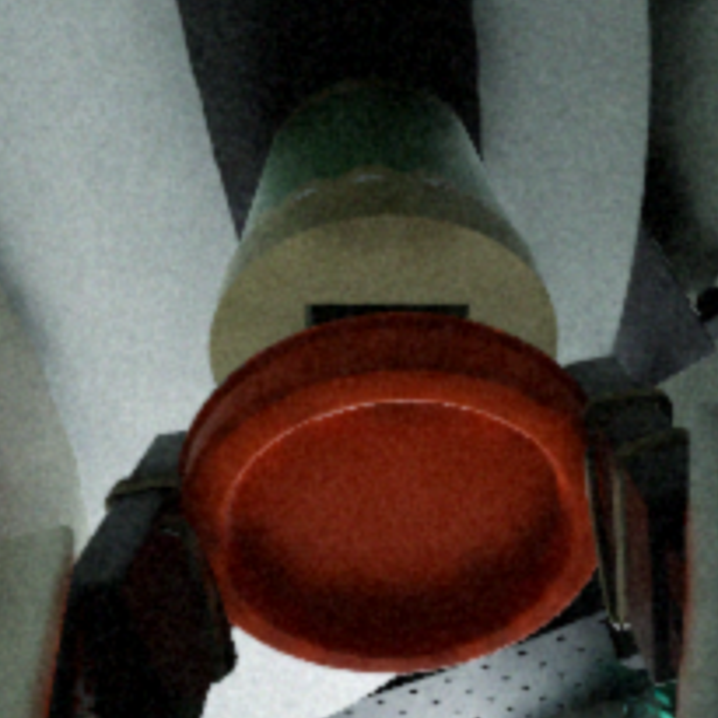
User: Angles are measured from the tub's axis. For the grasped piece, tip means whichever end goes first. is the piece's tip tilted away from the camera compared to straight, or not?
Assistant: yes
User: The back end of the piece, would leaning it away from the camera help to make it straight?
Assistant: Yes
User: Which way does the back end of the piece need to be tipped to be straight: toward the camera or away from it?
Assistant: The back end needs to be tipped away from the camera.
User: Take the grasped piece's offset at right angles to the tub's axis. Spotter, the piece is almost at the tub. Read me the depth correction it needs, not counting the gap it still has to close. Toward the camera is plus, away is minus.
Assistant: +4 mm
